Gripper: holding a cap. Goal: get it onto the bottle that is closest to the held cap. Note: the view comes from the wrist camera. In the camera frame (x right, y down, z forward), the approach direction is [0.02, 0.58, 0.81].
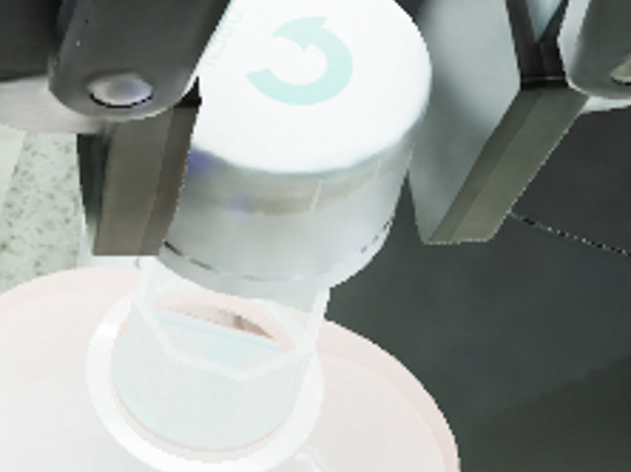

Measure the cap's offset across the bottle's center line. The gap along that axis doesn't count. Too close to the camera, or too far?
Too close.
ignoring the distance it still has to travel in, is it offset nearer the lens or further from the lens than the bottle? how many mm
nearer the lens, 1.6 mm
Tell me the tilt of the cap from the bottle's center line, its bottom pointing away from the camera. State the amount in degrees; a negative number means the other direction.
1
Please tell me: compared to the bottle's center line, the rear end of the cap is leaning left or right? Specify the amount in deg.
Left, 1°
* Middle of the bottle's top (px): [231, 294]
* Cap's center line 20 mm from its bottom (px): [278, 75]
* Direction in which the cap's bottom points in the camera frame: [0.04, 0.58, 0.82]
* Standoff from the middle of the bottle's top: 25.5 mm
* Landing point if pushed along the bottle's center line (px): [226, 304]
